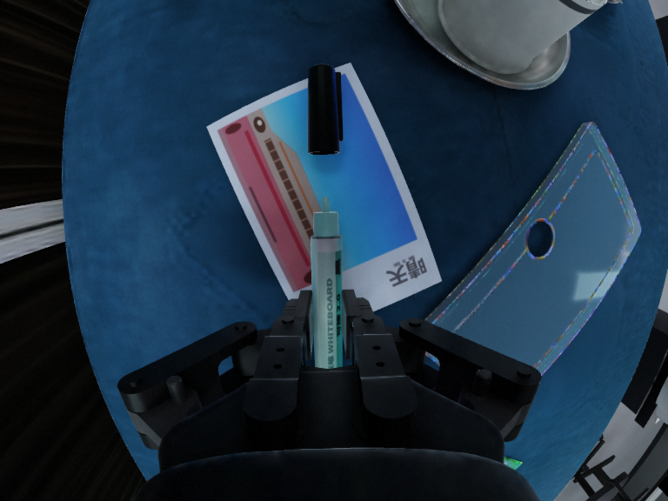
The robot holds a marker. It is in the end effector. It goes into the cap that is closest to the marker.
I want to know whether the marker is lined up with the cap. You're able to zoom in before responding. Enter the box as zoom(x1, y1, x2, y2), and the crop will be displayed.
zoom(220, 110, 400, 290)
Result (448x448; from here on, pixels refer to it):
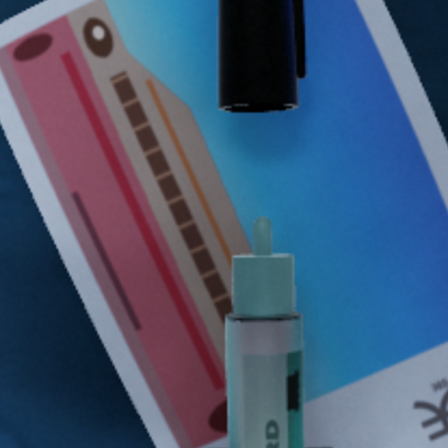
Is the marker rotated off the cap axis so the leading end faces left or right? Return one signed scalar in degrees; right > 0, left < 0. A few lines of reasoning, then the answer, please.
Leading end at (262, 216)
30 mm back along its center line: (264, 363)
If it were straight, that would be at (267, 362)
The difference has a component of 2.7 px left
At about 4.86 px/mm, that's 2.7 / 4.86 = 0.6 mm
Its tail end leans asin(0.6 / 30) = 1° that way, so its leading end points right
=> 1
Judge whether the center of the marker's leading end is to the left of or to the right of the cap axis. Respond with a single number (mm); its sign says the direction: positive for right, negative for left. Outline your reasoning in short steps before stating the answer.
Leading end at (262, 216), cap at (258, 108)
Gap along the axis ≈ 22.1 mm
Pushed straight in, it lands at (258, 107)
Its miss has a component of 0.1 px right
Scale that way ≈ 5.0 px/mm
Offset = 0.1 / 5.0 = 0.0 mm
=> 0.0
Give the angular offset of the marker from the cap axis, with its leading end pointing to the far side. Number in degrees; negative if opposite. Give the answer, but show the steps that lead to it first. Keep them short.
If it were straight, the marker would be seen about 92° from end-on
It's seen about 90° from end-on
Its tail end leans 92 - 90 = 2° to the near side, so its leading end points to the far side
=> 2
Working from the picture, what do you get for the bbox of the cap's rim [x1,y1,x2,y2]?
[224, 104, 293, 112]
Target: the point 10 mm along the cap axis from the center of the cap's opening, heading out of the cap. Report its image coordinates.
(260, 157)
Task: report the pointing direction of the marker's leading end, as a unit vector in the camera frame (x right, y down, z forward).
[-0.01, -0.98, -0.18]
